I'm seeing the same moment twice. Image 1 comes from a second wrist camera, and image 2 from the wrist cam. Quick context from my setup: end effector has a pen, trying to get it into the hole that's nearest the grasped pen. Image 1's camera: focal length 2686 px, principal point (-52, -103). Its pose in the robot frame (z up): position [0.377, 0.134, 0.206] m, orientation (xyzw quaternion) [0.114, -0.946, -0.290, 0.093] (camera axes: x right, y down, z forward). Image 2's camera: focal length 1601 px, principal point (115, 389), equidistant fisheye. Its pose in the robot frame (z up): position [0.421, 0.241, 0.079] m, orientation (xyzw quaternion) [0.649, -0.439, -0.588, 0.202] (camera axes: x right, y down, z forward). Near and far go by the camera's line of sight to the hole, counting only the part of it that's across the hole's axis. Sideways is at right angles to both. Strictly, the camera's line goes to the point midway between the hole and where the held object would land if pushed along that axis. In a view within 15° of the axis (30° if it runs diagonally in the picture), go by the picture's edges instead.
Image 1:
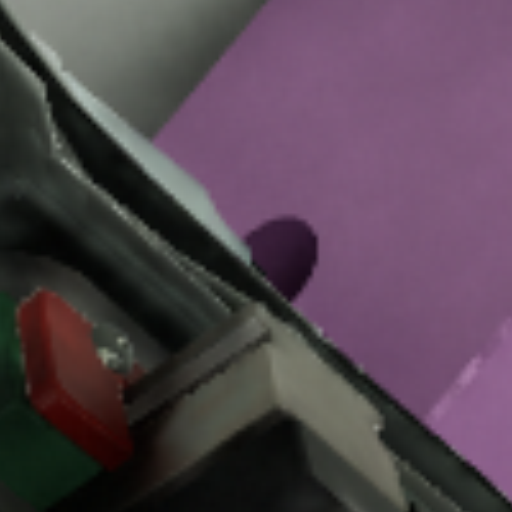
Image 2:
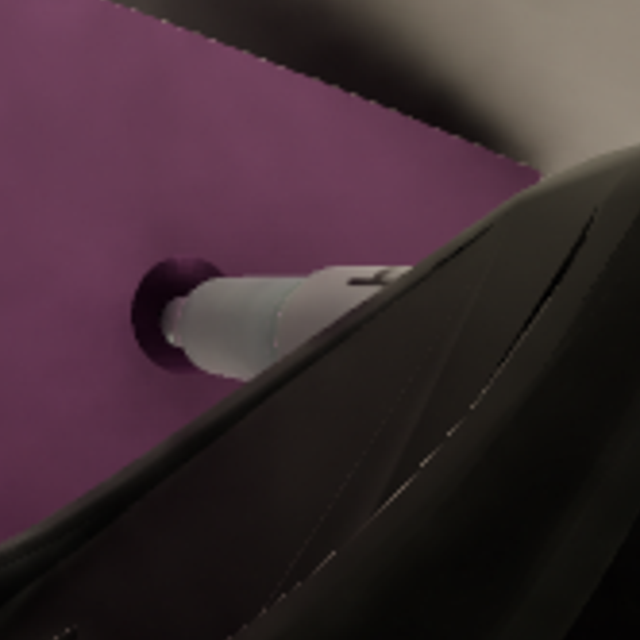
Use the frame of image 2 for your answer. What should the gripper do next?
Swing the pen's back end 3° toward the top of the picture and 4° to the far side, pivoting on its leading end. Shift the pen 1.9 mm to the far side. Then slide it straight in.

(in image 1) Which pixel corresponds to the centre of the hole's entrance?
(267, 269)

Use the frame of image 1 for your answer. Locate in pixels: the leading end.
(257, 286)

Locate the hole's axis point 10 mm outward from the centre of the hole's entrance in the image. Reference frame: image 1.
(198, 209)

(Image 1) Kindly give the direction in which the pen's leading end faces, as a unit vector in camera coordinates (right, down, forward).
[0.64, 0.52, 0.56]

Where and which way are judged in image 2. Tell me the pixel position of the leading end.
(168, 320)

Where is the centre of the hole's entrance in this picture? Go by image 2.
(185, 314)

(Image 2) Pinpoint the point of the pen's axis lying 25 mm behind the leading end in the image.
(289, 332)

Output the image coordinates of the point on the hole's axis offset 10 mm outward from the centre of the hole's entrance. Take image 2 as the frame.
(236, 311)

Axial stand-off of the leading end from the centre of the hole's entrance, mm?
0.5 mm

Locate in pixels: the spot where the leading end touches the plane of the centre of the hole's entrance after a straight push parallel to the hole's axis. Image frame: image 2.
(166, 320)

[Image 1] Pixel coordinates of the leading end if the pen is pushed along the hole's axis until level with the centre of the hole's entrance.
(260, 289)

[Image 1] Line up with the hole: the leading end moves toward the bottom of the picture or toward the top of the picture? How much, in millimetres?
Up, 1.7 mm

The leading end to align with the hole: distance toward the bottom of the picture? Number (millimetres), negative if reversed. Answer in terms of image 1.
-1.7

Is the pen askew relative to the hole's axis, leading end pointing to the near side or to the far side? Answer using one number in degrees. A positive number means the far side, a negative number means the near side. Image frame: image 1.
4

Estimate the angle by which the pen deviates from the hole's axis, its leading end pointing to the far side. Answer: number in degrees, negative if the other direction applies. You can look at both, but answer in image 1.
4
